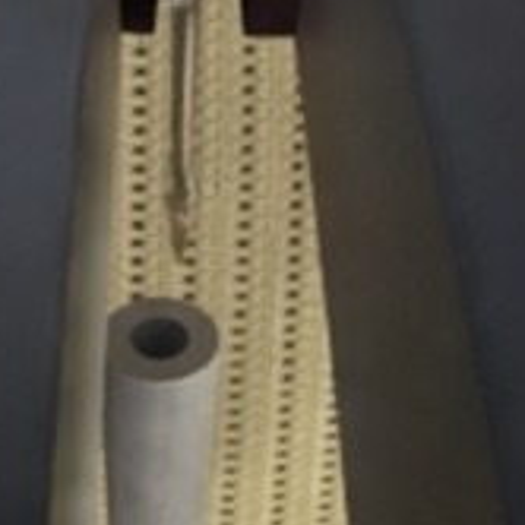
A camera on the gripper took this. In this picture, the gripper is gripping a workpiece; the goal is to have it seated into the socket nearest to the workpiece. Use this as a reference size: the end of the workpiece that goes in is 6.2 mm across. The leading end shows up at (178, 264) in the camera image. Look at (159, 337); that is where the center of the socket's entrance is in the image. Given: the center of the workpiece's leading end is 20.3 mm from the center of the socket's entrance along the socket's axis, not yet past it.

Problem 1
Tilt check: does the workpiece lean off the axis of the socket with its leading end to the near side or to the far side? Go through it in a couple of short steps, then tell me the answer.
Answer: If it were straight, the workpiece would be seen about 43° from end-on
It's seen about 52° from end-on
Its rear end leans 52 - 43 = 9° to the far side, so its leading end points to the near side
So: near side
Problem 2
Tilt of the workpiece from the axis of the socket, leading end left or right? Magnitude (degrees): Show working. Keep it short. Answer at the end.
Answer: Leading end at (178, 264)
30 mm back along its center line: (184, 50)
If it were straight, that would be at (185, 73)
The difference has a component of 1.2 px left
At about 9.4 px/mm, that's 1.2 / 9.4 = 0.1 mm
Its rear end leans asin(0.1 / 30) = 0° that way
So: 0°
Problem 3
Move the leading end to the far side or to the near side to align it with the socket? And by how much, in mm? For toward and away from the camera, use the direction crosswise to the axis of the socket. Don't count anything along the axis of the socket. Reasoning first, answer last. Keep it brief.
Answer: Leading end at (178, 264), socket at (159, 337)
Gap along the axis ≈ 20.3 mm
Pushed straight in, it lands at (175, 360)
Its miss has a component of 21.7 px to the near side
Scale that way ≈ 5.41 px/mm
Offset = 21.7 / 5.41 = 4.0 mm
So: far side, 4.0 mm
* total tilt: 9°
